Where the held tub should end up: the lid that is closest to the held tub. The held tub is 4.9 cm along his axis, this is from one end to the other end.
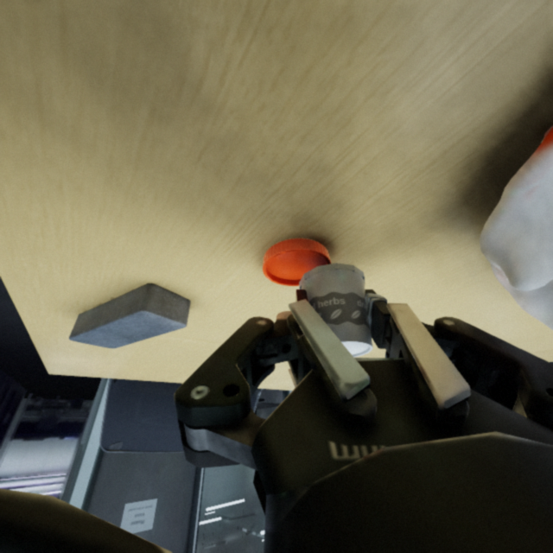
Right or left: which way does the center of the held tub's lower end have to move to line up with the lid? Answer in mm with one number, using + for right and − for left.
-24
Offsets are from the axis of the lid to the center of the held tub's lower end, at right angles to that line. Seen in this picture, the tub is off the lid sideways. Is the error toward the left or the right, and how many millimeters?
Toward the right, 24 mm
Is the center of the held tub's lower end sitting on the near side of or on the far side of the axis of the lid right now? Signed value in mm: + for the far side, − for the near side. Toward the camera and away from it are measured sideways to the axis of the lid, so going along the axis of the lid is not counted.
-1
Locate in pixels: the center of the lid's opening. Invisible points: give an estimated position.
(296, 269)
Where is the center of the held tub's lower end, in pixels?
(331, 281)
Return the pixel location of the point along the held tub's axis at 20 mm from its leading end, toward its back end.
(335, 307)
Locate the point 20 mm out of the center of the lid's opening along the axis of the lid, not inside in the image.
(298, 293)
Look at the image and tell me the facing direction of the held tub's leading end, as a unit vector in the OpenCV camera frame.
[0.00, -0.84, 0.54]
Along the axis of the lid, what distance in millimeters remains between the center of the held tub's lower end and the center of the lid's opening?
14 mm
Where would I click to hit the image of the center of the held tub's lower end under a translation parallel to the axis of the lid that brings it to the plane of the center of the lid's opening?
(328, 265)
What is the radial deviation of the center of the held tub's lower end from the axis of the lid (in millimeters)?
24 mm
